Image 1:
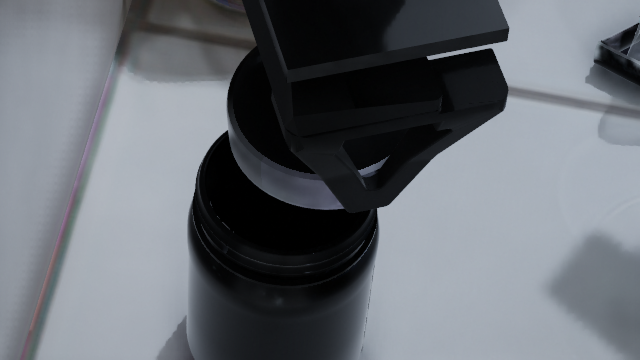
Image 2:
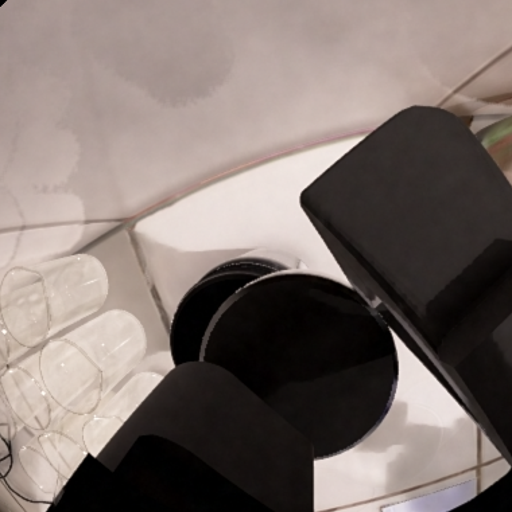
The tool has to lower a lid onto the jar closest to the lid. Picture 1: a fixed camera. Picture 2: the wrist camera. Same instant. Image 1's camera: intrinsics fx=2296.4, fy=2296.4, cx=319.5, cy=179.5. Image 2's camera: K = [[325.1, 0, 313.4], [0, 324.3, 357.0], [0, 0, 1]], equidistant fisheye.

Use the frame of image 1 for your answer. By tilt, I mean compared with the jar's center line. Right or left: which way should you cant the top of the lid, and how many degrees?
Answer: Right, 4.5 degrees
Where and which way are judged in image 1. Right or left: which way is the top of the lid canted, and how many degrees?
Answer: Left, 4.5 degrees
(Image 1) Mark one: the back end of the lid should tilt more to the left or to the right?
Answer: right
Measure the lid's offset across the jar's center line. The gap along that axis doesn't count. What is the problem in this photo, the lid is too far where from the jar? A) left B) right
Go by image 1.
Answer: B
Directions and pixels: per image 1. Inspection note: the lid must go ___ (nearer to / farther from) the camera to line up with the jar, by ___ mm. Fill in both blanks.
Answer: Nearer to, 19.8 mm
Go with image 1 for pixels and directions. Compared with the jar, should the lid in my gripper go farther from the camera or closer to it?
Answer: It should go closer to the camera.
